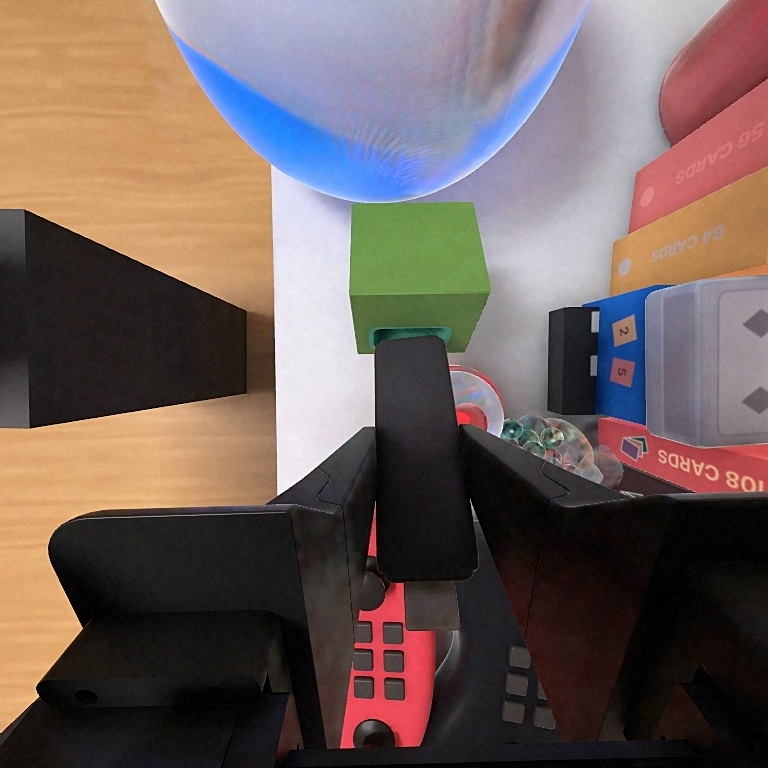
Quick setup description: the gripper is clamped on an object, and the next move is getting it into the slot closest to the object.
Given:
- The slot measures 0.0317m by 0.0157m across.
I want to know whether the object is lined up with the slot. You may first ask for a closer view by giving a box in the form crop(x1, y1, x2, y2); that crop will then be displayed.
crop(210, 260, 620, 670)
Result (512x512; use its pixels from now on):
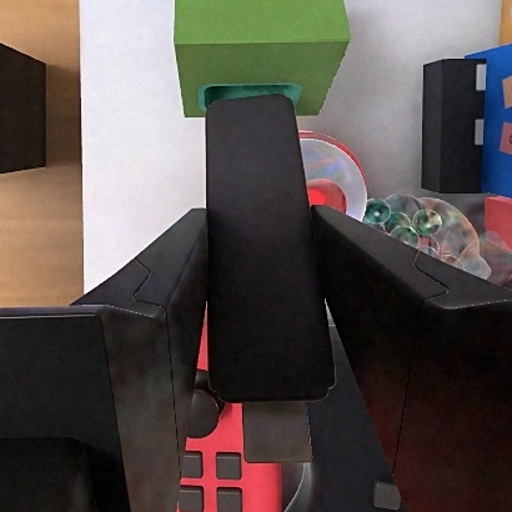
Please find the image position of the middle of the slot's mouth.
(248, 98)
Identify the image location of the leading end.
(248, 104)
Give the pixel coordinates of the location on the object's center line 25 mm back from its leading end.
(254, 171)
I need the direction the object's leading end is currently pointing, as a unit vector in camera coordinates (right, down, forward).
[-0.02, -0.85, 0.53]
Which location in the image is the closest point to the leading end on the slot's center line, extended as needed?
(250, 119)
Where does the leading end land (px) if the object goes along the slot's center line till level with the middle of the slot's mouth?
(247, 82)
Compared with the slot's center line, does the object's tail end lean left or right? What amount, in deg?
1° right
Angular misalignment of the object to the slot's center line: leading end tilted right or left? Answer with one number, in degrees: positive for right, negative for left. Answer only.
-1
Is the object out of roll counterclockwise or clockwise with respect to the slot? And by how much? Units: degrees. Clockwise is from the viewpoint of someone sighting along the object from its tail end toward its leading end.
8° counterclockwise
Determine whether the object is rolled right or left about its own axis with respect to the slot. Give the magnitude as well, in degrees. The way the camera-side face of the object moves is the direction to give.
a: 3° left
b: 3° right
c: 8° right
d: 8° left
d
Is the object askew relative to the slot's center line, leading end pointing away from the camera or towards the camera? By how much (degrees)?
7° away
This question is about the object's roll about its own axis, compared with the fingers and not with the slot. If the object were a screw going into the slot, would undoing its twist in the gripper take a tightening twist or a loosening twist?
It would take a tightening twist of 7 degrees.
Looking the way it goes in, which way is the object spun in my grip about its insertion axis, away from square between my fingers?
Counterclockwise
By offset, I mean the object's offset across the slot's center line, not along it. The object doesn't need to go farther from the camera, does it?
Yes, it does.
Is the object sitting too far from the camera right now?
No
